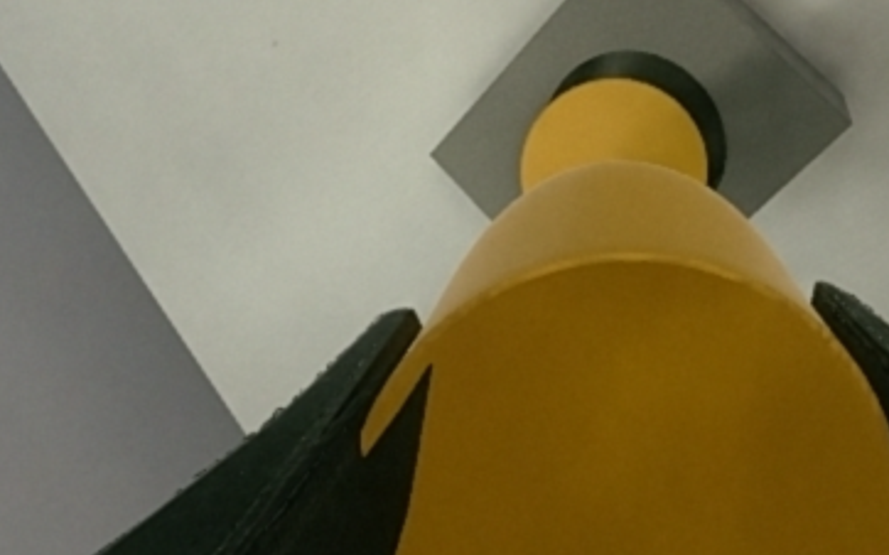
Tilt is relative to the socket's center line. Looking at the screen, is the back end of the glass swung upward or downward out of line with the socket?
upward

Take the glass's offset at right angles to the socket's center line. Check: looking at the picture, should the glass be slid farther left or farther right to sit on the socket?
Farther right

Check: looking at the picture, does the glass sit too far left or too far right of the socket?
Too far left

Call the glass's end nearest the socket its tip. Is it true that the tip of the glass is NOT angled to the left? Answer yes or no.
no

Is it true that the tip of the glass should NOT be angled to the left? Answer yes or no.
yes

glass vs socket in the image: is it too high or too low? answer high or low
low

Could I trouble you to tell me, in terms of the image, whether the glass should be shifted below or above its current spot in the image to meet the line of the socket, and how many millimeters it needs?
Above, 7.0 mm
